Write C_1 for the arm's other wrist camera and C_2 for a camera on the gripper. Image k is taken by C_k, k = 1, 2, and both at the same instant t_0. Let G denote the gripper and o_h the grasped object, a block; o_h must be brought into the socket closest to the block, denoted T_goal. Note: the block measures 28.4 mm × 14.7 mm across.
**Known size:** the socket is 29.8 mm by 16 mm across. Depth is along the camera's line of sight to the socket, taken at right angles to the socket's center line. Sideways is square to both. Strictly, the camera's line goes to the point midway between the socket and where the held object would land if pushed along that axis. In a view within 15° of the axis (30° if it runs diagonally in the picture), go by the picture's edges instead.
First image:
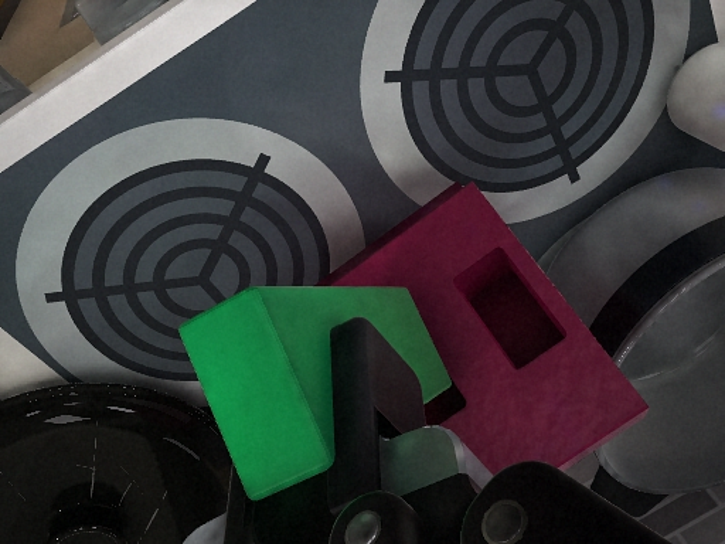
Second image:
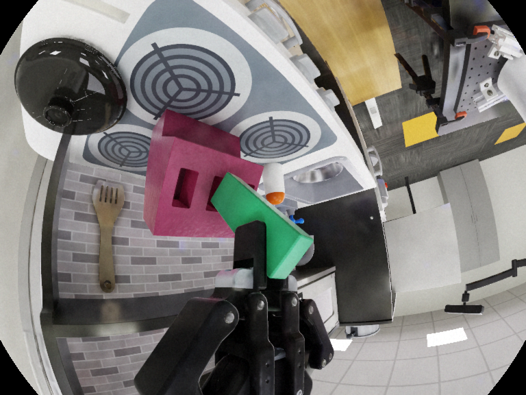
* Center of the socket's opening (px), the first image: [412, 374]
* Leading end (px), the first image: [405, 346]
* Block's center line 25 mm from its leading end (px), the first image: [378, 354]
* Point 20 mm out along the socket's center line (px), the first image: [390, 363]
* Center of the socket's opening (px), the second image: [217, 194]
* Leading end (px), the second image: [225, 189]
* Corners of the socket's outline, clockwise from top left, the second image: [214, 175], [230, 179], [220, 212], [205, 210]
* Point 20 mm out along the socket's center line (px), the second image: [231, 201]
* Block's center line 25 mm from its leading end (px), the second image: [238, 202]
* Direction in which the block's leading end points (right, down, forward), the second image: [-0.52, -0.43, 0.73]
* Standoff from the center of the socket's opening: 4 mm
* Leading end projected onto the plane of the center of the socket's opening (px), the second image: [222, 188]
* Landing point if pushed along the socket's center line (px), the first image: [409, 348]

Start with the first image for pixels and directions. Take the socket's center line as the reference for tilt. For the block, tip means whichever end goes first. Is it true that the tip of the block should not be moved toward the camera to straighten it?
No

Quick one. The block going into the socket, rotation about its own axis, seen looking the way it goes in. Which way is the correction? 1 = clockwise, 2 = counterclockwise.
2

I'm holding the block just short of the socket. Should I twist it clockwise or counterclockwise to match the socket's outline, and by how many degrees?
Counterclockwise, 11 degrees.

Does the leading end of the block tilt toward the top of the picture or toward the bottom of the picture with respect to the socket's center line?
Up

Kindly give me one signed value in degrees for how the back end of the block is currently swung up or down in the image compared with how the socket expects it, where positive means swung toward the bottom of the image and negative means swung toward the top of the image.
+12°

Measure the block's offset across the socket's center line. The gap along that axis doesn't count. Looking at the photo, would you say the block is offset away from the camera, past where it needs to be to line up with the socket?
Yes

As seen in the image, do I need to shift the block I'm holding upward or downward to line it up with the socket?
downward

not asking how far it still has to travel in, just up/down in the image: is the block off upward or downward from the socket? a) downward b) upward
b
